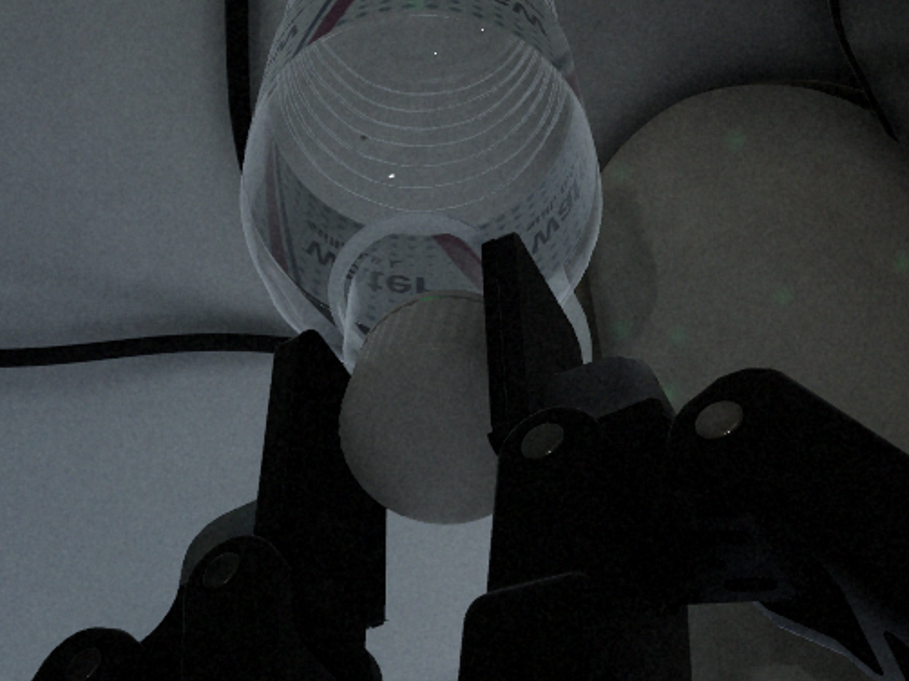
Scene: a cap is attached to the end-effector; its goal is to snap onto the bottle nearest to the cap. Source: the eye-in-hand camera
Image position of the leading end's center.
[453, 379]

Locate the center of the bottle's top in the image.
[419, 356]

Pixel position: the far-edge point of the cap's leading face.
[452, 465]

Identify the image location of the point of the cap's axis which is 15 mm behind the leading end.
[442, 428]

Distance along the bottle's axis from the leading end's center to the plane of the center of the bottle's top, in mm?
5.9 mm

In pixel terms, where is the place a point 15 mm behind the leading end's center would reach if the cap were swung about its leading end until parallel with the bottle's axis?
[455, 444]

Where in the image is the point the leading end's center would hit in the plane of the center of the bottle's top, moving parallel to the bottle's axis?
[452, 356]

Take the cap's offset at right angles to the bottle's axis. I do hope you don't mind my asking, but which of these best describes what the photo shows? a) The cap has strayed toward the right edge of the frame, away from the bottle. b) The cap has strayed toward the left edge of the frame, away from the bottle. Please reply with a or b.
a

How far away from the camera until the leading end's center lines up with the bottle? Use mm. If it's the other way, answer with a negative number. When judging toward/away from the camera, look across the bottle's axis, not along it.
-0.2

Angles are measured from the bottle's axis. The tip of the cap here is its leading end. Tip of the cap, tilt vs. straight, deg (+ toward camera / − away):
-9°

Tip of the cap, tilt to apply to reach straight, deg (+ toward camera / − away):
9°

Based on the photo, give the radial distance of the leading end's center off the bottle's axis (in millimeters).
4.8 mm
